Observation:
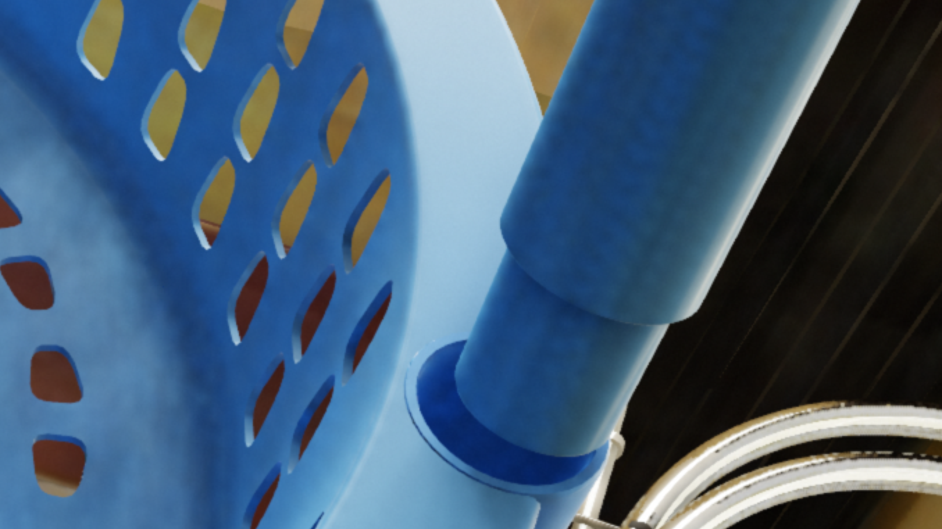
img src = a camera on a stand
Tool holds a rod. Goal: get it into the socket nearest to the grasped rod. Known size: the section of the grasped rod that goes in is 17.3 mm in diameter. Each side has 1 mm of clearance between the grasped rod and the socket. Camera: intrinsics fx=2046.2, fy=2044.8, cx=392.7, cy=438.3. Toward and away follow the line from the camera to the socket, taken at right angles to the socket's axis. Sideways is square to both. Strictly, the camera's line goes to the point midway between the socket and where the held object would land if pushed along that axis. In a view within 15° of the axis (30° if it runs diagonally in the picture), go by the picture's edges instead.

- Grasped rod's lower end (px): (531, 404)
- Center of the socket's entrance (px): (508, 410)
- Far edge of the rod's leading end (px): (551, 366)
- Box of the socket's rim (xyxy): [418, 341, 596, 482]
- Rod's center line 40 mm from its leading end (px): (692, 66)
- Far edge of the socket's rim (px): (537, 355)
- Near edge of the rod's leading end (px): (509, 444)
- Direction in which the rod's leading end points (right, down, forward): [-0.33, 0.76, 0.56]
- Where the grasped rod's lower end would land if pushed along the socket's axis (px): (524, 416)
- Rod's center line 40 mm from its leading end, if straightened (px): (689, 105)
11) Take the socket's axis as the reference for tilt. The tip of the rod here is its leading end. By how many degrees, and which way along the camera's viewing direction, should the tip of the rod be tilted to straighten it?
10.1° away from the camera
